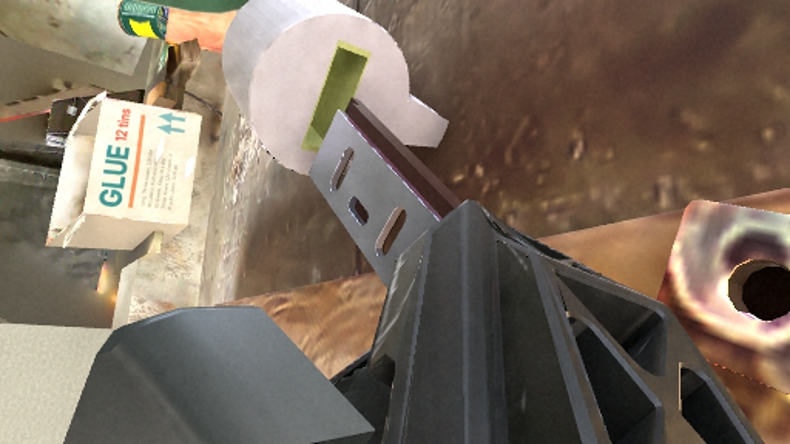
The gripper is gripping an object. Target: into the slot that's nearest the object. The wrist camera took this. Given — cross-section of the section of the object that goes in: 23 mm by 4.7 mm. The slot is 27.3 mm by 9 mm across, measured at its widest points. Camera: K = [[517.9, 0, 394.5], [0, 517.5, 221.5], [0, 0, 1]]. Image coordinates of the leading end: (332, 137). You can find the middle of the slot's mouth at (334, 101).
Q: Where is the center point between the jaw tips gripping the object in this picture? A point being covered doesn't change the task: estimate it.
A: (454, 284)

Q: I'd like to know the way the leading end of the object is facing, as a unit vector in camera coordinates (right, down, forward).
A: [-0.47, -0.58, 0.67]

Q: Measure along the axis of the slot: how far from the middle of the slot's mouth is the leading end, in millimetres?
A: 10.4 mm

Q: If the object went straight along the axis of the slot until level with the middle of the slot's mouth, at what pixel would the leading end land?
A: (320, 122)

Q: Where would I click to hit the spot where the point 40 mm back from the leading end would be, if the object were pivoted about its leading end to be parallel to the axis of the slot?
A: (400, 214)

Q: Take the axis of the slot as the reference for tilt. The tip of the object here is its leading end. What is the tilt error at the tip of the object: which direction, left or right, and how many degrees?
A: Left, 3.0°

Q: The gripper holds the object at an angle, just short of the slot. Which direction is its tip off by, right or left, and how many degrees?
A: Left, 3.0 degrees

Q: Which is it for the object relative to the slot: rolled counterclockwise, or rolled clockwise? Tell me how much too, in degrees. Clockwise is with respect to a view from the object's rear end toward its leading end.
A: Clockwise, 2.4 degrees

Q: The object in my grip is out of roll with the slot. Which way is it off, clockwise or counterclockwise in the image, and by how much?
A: Clockwise, by 2.4°.

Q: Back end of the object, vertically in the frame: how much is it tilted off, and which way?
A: 6.2°, down

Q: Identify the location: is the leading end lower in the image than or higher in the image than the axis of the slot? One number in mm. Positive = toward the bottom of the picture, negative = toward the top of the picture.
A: 5.3

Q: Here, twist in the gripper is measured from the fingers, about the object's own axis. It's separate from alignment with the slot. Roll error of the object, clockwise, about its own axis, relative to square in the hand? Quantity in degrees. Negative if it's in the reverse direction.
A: -1.2
